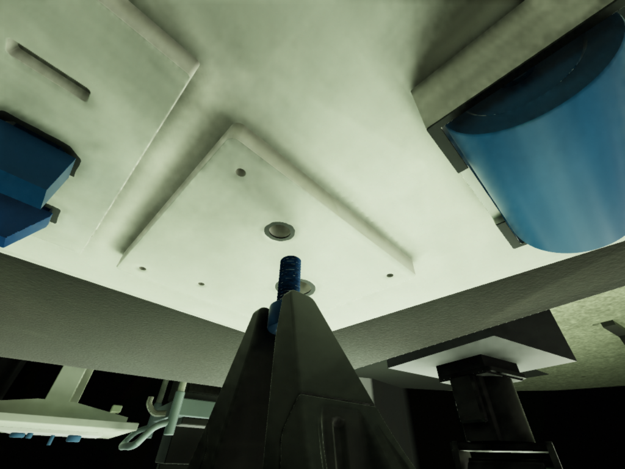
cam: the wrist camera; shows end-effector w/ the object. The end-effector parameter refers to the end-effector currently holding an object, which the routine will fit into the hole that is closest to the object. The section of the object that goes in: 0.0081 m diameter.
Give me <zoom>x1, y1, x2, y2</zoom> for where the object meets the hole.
<zoom>240, 220, 340, 320</zoom>
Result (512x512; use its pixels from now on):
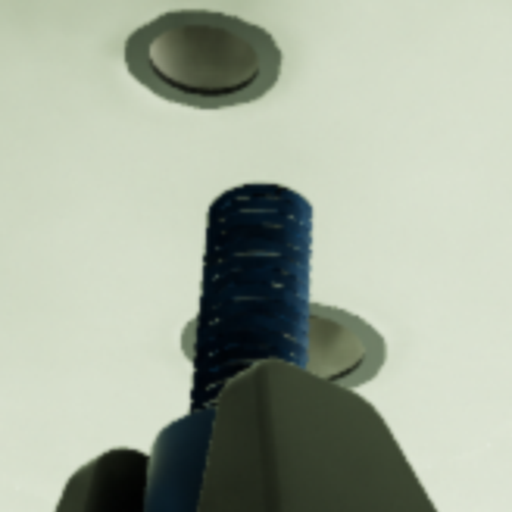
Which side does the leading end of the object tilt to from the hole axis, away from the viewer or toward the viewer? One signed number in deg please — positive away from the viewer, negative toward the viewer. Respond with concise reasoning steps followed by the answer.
Leading end at [260, 211]
10 mm back along its center line: [253, 322]
If it were straight, that would be at [249, 325]
The difference has a component of 3.4 px toward the viewer
At about 6.7 px/mm, that's 3.4 / 6.7 = 0.5 mm
Its tail end leans asin(0.5 / 10) = 3° that way, so its leading end points away from the viewer
=> 3
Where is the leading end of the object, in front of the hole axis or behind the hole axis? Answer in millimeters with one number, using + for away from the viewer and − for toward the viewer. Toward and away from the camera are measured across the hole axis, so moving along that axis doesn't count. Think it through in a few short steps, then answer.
Leading end at [260, 211], hole at [204, 61]
Gap along the axis ≈ 13.0 mm
Pushed straight in, it lands at [272, 80]
Its miss has a component of 11.1 px away from the viewer
Scale that way ≈ 7.55 px/mm
Offset = 11.1 / 7.55 = 1.5 mm
=> 1.5
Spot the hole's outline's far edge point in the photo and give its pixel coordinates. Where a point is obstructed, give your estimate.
[201, 95]
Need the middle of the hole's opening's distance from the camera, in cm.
11.8 cm
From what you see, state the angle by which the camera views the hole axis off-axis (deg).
51 deg
